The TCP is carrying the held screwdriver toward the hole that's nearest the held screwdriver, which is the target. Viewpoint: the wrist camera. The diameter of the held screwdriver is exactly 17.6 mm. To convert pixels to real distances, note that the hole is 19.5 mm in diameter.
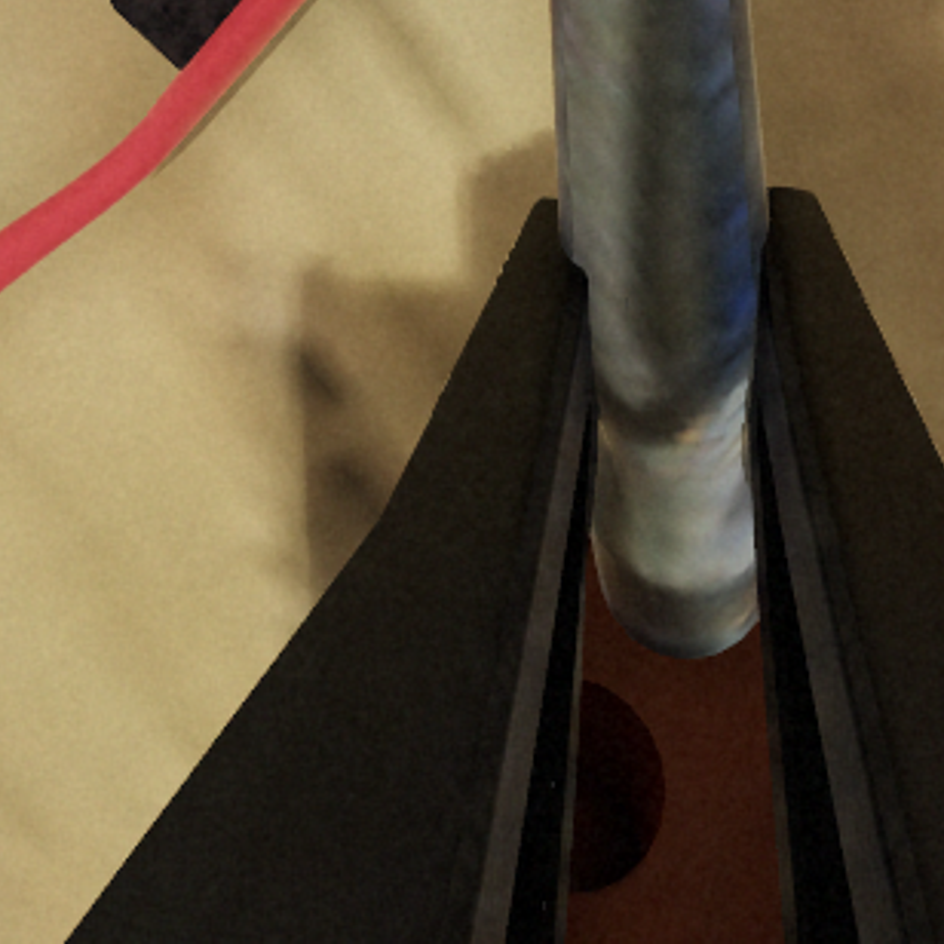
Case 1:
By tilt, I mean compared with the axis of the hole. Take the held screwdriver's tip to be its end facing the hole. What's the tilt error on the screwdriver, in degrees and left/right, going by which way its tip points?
10° right
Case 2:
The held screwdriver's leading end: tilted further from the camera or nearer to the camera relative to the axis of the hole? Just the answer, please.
Further
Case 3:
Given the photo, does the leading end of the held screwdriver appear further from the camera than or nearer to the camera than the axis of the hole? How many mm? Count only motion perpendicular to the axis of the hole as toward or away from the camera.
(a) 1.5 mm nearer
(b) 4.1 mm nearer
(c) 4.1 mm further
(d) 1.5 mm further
c
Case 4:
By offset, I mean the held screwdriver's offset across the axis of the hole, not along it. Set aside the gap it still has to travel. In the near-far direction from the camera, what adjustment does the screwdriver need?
Move it nearer the camera.
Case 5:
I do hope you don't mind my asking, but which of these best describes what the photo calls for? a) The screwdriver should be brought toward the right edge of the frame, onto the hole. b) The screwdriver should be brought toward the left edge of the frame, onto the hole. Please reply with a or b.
b
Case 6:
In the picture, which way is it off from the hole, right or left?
right
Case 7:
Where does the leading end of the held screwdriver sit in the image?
(686, 559)
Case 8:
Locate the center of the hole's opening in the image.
(568, 776)
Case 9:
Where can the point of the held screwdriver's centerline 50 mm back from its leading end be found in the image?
(661, 188)
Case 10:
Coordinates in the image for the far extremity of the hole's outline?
(593, 681)
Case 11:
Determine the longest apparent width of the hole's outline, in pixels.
218 px
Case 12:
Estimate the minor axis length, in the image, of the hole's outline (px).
192 px
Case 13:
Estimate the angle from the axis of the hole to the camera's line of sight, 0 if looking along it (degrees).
35°
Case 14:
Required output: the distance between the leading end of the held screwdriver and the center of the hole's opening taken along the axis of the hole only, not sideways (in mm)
26.1 mm
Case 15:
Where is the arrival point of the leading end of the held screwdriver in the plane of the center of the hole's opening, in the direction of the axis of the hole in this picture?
(637, 756)
